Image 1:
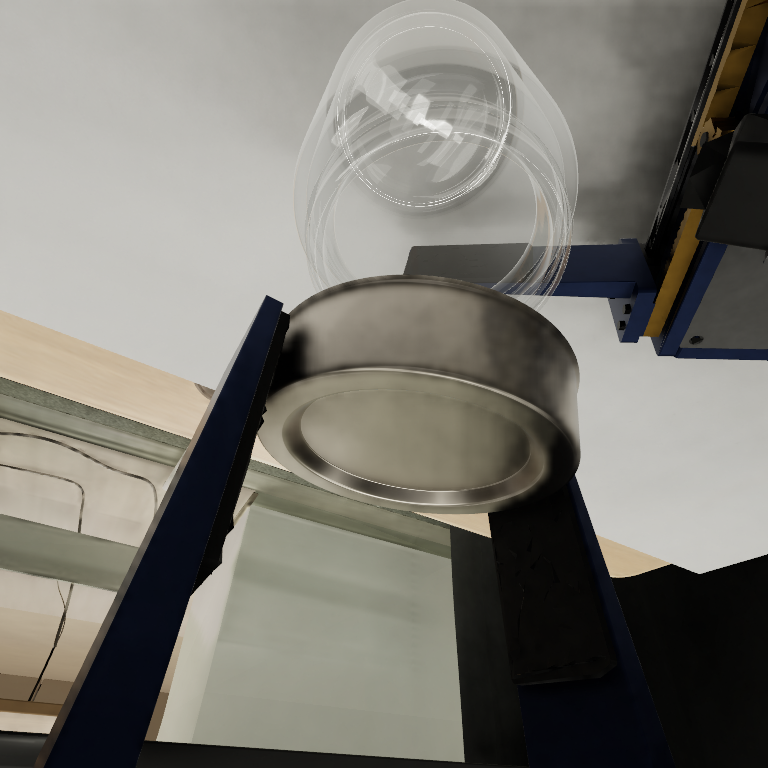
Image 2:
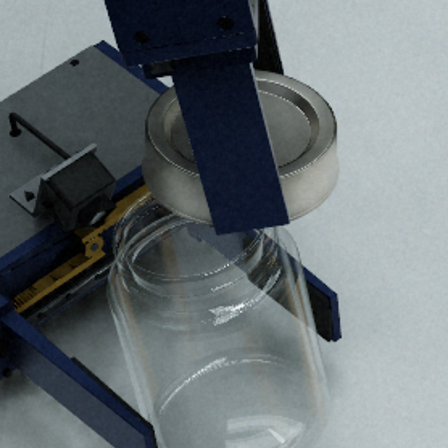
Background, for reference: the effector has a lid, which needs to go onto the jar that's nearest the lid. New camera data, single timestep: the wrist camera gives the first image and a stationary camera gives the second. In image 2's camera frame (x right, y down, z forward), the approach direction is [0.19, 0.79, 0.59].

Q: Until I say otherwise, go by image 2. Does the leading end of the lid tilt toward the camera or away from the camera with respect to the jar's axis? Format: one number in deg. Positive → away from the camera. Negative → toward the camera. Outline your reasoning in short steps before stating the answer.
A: If it were straight, the lid would be seen about 53° from end-on
It's seen about 51° from end-on
Its rear end leans 53 - 51 = 2° toward the camera, so its leading end points away from the camera
Answer: 2

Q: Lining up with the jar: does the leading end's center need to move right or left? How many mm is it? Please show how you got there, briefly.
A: Leading end at (240, 167), jar at (190, 225)
Gap along the axis ≈ 15.7 mm
Pushed straight on, it lands at (248, 199)
Its miss has a component of 61.9 px right
Scale that way ≈ 2.66 px/mm
Offset = 61.9 / 2.66 = 23.3 mm
Answer: 23.3 mm left

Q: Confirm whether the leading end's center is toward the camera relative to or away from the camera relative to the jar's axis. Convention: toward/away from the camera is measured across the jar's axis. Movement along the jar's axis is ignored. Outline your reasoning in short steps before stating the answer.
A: Image 2: leading end at (240, 167), jar at (190, 225)
Image 1: leading end at (418, 386), jar at (435, 267)
Let g be the gap along the axis, d the offset away from image 2's camera, and s the offset to the right in image 2
s ≈ 23.2 mm
In image 2 it looks 16.4 mm out along the axis: 0.79 g + 0.62 d - 0.01 s = 16.4
In image 1 it looks -6.6 mm across the axis (right is positive): 0.84 d - 0.54 s = -6.6
Solving: g = 15.5 mm, d = 7.1 mm
Answer: Away
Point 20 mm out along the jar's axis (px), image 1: (440, 321)
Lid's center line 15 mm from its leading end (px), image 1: (412, 439)
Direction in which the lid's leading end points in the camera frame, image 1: [0.15, -0.82, 0.55]
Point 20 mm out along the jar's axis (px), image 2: (180, 184)
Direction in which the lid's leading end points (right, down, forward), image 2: [0.00, 0.79, 0.61]
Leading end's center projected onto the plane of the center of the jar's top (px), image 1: (417, 344)

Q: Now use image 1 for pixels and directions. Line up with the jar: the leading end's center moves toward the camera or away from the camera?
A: Toward
